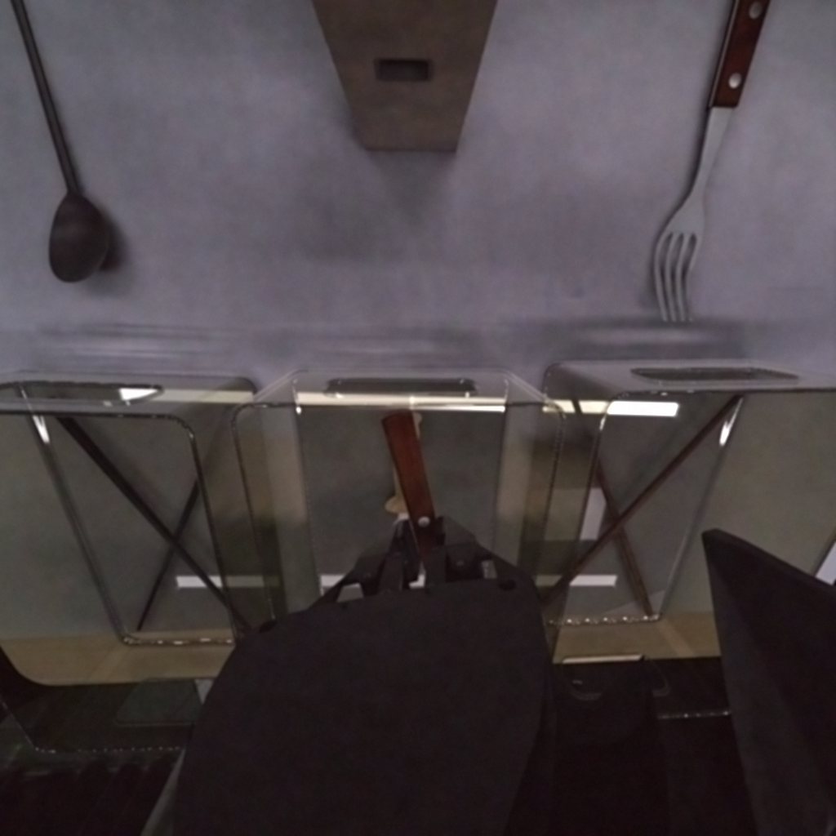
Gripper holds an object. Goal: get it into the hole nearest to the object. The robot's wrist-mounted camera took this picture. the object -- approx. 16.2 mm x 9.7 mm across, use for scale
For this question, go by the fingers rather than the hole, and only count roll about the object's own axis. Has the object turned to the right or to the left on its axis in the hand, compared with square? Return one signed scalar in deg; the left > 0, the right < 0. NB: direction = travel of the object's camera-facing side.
-10.1

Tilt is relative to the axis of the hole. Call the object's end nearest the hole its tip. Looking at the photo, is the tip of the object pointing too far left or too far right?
It's pointing too far left.

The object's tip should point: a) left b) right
b

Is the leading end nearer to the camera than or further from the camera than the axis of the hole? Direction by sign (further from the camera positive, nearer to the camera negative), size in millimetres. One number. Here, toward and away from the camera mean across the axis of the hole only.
5.0

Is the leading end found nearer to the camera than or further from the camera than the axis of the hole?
further

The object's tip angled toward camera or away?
away

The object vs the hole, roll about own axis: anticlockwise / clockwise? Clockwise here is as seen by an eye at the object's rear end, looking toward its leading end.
clockwise

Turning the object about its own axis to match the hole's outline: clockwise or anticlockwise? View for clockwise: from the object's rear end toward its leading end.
anticlockwise

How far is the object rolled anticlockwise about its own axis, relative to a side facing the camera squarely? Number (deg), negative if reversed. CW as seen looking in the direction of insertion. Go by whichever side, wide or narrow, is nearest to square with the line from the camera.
-1.6
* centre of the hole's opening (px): [403, 70]
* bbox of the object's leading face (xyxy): [379, 405, 411, 417]
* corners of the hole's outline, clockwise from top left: [377, 59], [428, 60], [427, 80], [380, 79]
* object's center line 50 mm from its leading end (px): [417, 499]
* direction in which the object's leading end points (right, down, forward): [-0.23, -0.94, -0.24]
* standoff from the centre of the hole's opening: 127.9 mm
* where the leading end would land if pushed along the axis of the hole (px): [391, 78]
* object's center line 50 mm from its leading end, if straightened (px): [396, 495]
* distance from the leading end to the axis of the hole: 6.8 mm
